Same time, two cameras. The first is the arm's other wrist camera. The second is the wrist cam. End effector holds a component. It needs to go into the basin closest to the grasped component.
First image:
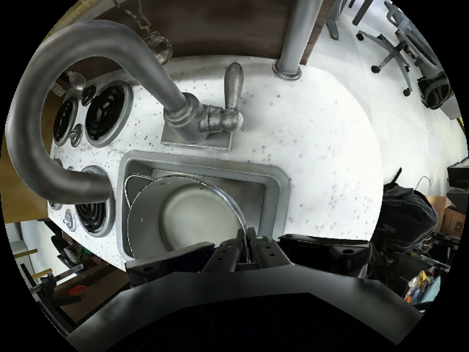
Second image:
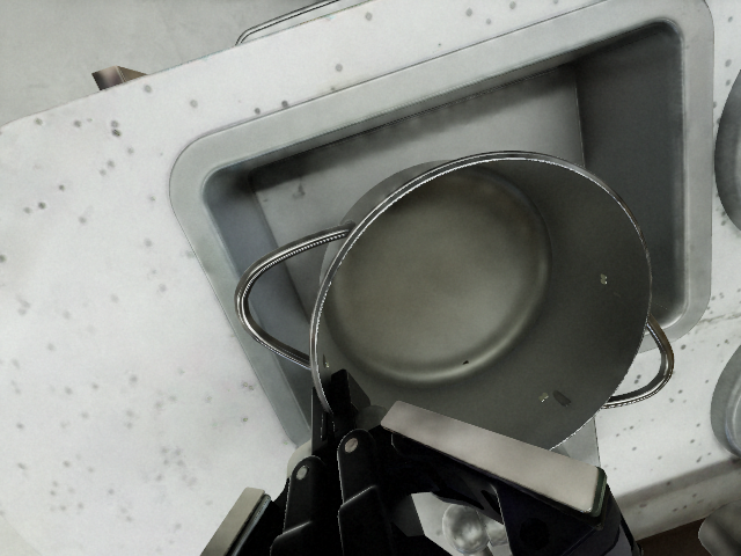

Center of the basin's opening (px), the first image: (184, 226)
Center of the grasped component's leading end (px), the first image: (199, 228)
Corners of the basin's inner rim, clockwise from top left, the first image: (126, 157), (280, 177), (259, 289), (122, 252)
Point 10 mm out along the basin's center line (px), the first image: (181, 228)
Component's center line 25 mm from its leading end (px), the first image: (192, 234)
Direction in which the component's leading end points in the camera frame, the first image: [0.13, 0.04, 0.99]
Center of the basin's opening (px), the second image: (475, 259)
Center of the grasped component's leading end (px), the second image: (436, 280)
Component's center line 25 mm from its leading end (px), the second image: (454, 300)
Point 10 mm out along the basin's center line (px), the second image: (482, 265)
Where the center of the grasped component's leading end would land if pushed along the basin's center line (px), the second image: (434, 277)
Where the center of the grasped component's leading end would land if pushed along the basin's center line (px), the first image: (200, 227)

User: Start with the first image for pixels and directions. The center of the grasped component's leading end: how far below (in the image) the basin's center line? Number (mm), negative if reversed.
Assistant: 0.8

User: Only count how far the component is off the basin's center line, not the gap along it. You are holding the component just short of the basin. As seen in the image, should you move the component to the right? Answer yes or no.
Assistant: No

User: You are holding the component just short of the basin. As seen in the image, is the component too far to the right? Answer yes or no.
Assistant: Yes

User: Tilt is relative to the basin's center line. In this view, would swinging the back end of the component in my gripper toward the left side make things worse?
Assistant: Yes
